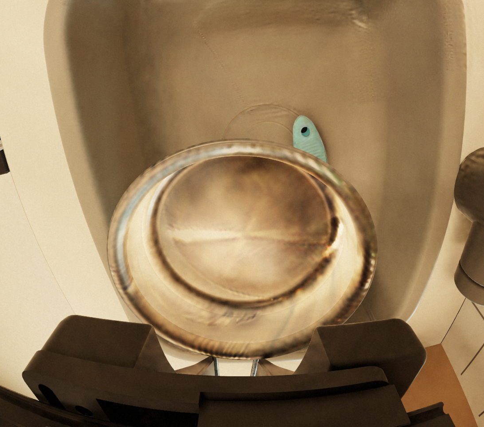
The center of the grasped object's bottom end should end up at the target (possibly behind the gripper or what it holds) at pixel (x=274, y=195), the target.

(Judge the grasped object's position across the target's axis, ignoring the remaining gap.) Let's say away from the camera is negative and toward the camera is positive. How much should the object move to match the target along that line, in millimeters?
+18.8 mm
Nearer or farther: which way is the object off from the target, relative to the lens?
Farther
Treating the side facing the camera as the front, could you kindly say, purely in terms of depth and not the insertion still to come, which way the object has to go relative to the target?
Toward the front
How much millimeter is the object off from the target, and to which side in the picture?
14.1 mm to the left
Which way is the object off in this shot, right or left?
It's off to the left.
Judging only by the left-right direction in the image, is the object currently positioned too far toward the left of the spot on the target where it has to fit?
Yes
